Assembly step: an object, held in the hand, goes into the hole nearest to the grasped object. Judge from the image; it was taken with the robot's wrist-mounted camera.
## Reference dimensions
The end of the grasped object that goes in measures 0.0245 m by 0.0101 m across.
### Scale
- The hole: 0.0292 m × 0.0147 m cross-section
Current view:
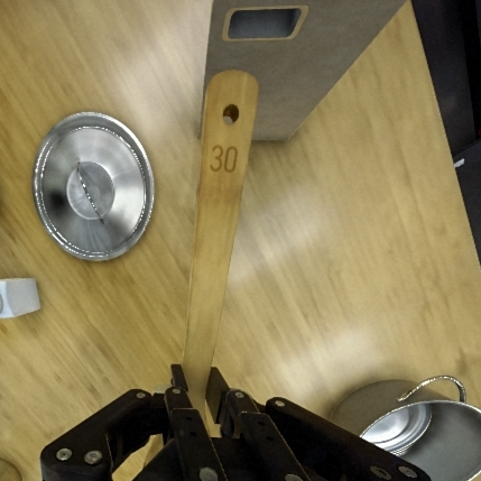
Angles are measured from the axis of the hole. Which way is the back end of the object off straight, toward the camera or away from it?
Toward the camera, by 2°.
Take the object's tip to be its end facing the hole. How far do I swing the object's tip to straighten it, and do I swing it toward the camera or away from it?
2°, toward the camera
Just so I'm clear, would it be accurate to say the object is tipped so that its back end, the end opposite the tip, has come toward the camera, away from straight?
Yes
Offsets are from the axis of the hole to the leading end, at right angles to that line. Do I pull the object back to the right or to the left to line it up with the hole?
right
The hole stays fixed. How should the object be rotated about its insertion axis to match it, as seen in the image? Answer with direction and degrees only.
counterclockwise 7 degrees
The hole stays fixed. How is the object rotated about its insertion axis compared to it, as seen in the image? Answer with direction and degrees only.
clockwise 7 degrees
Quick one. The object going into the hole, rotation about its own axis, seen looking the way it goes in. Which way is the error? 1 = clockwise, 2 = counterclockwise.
1
